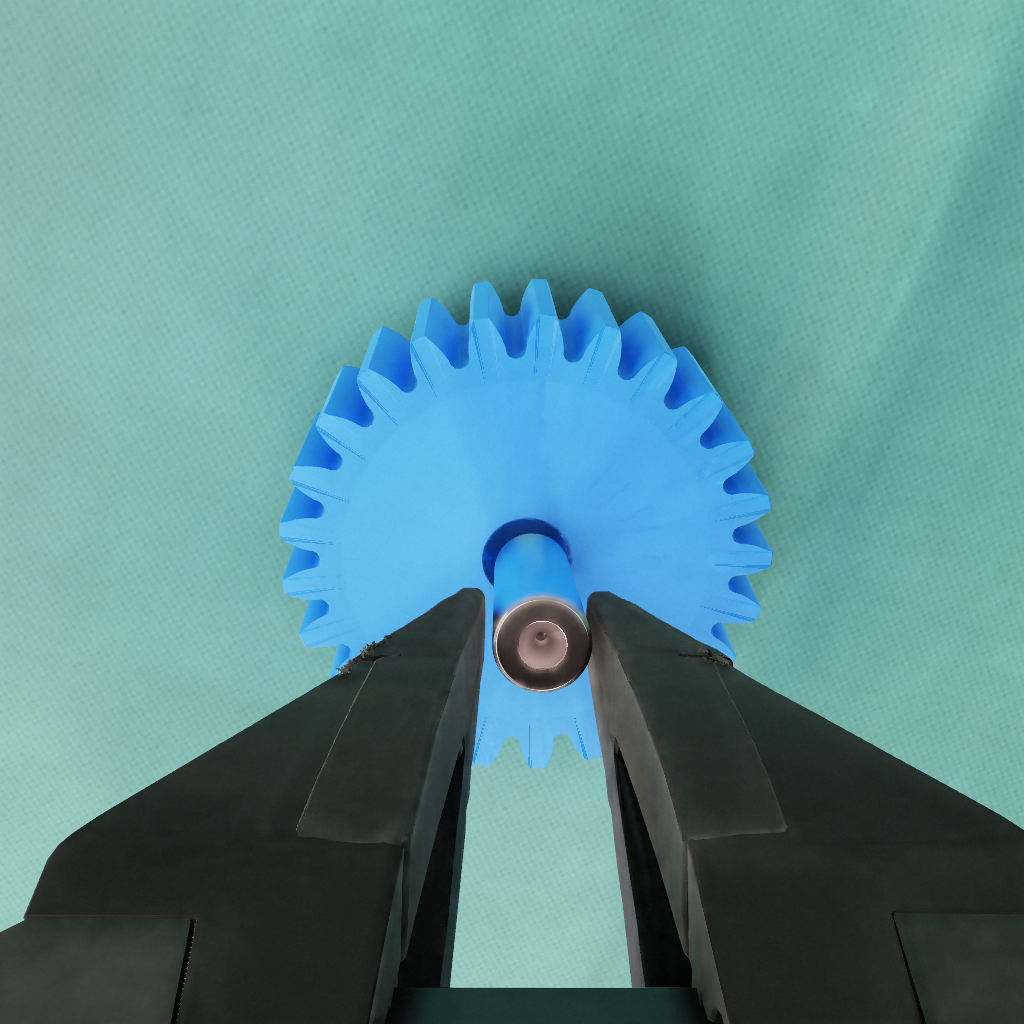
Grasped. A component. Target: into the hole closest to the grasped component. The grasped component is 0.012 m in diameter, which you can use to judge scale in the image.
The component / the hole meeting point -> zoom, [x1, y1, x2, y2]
[400, 340, 770, 710]
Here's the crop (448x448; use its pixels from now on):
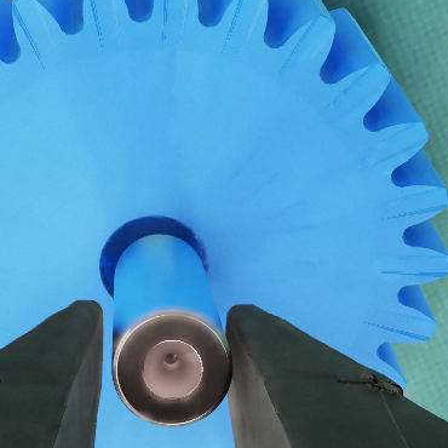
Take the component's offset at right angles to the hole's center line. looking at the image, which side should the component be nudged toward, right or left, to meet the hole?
left
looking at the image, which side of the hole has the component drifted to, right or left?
right
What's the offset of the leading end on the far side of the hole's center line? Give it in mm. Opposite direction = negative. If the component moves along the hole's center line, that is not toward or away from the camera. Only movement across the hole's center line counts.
+0.1
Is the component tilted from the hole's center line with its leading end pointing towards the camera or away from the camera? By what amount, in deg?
away, 14°
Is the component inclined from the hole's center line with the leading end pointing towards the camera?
no
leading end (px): (159,278)
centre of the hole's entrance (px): (153,265)
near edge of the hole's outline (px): (149,219)
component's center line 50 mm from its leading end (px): (172,369)
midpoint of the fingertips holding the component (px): (164,328)
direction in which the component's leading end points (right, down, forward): [-0.01, -0.13, 0.99]
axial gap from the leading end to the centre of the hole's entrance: 4.1 mm
